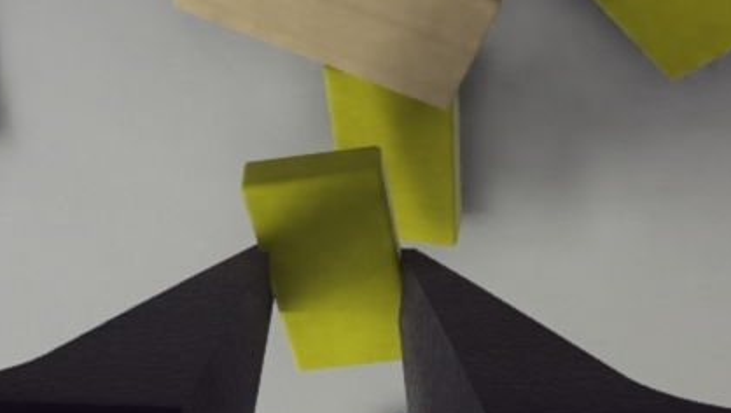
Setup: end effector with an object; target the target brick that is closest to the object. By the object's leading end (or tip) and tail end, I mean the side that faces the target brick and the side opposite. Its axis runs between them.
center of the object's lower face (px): (336, 251)
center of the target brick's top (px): (391, 165)
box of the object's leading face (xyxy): [242, 141, 417, 344]
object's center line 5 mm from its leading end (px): (335, 273)
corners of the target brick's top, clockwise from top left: (320, 67), (453, 81), (453, 249), (340, 235)
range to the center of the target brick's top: 19.8 cm
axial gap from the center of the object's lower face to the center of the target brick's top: 2.12 cm
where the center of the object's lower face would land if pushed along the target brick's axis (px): (363, 159)
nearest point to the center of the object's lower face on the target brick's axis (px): (366, 257)
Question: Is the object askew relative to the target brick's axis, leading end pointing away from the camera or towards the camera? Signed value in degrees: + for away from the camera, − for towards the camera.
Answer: 10
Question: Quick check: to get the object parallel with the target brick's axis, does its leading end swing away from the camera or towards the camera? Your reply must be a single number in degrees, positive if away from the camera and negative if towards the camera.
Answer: -10
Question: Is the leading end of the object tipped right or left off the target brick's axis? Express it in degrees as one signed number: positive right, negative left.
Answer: -10
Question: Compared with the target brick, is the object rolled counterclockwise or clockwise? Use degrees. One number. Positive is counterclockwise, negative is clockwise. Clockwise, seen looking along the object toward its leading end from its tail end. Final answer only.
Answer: 7
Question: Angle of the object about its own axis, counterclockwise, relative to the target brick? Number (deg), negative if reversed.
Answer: 7
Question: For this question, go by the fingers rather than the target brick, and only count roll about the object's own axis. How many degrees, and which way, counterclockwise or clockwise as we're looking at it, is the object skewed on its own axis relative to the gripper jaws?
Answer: 12 degrees counterclockwise
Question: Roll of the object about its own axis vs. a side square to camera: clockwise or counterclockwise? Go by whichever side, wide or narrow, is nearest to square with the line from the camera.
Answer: counterclockwise
